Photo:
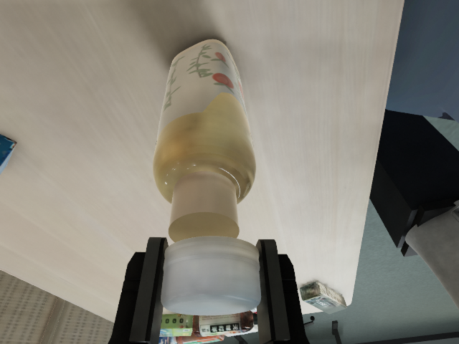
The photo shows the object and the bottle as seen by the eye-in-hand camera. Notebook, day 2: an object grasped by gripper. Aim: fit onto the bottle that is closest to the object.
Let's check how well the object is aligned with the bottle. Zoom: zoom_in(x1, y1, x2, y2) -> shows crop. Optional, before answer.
zoom_in(130, 174, 300, 344)
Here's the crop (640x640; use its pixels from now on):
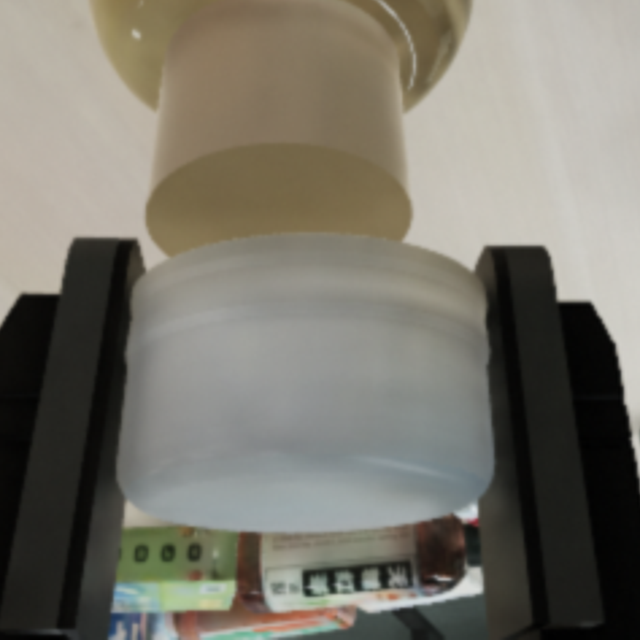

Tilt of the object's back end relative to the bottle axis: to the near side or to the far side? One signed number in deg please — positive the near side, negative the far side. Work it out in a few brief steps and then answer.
Leading end at (309, 303)
20 mm back along its center line: (307, 492)
If it were straight, that would be at (311, 485)
The difference has a component of 8.9 px to the far side
At about 3.36 px/mm, that's 8.9 / 3.36 = 2.6 mm
Its back end leans asin(2.6 / 20) = 7° that way, so its leading end points to the near side
Answer: -7

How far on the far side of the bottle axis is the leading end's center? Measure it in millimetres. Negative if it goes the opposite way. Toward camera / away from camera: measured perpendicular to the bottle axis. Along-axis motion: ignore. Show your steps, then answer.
Leading end at (309, 303), bottle at (279, 222)
Gap along the axis ≈ 15.3 mm
Pushed straight on, it lands at (309, 192)
Its miss has a component of 29.4 px to the near side
Scale that way ≈ 4.23 px/mm
Offset = 29.4 / 4.23 = 7.0 mm
Answer: -7.0

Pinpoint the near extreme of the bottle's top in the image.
(278, 142)

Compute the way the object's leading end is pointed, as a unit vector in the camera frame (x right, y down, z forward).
[-0.03, -0.80, 0.60]

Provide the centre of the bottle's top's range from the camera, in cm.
13.5 cm

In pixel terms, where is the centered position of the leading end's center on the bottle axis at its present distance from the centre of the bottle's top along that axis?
(278, 331)

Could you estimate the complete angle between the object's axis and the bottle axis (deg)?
8
